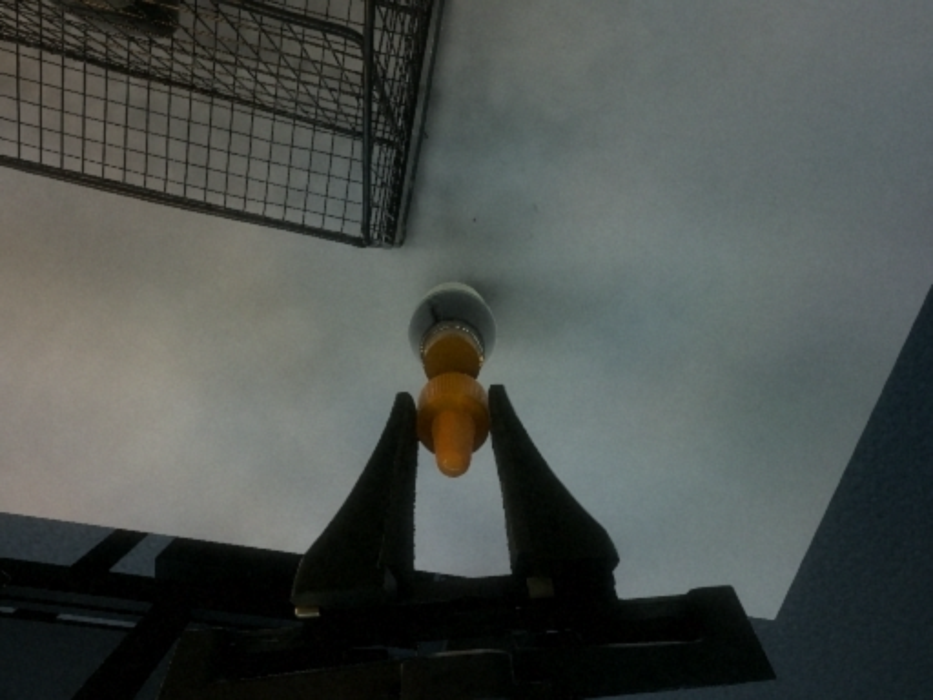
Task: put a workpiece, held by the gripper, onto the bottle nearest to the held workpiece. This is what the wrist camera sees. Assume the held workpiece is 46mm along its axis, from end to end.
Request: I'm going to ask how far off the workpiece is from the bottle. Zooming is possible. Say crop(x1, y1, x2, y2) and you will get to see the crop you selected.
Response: crop(350, 310, 550, 510)
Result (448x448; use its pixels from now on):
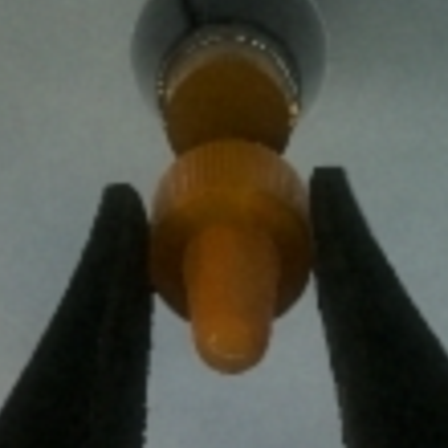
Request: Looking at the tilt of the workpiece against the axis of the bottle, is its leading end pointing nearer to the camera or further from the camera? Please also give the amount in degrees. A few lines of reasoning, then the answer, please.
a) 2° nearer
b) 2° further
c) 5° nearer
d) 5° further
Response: If it were straight, the workpiece would be seen about 22° from end-on
It's seen about 27° from end-on
Its tail end leans 27 - 22 = 5° further from the camera, so its leading end points nearer to the camera
=> c
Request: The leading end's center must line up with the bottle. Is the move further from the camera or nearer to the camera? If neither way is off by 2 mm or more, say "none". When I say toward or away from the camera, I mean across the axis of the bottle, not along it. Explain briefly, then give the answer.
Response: Leading end at x=230, y=211, bottle at x=228, y=123
Gap along the axis ≈ 4.3 mm
Pushed straight on, it lands at x=230, y=203
Its miss has a component of 80.0 px further from the camera
Scale that way ≈ 4.72 px/mm
Offset = 80.0 / 4.72 = 16.9 mm
=> Nearer
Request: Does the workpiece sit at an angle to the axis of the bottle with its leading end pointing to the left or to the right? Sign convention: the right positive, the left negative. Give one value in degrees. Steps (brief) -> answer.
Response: Leading end at x=230, y=211
30 mm back along its center line: x=231, y=295
If it were straight, that would be at x=230, y=281
The difference has a component of 1.3 px to the right
At about 6.09 px/mm, that's 1.3 / 6.09 = 0.2 mm
Its tail end leans asin(0.2 / 30) = 0° that way
=> 0
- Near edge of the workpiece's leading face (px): x=231, y=138
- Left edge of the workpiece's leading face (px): x=151, y=211
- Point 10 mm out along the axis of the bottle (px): x=228, y=138
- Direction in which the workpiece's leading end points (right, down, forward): [-0.04, -0.32, 0.95]
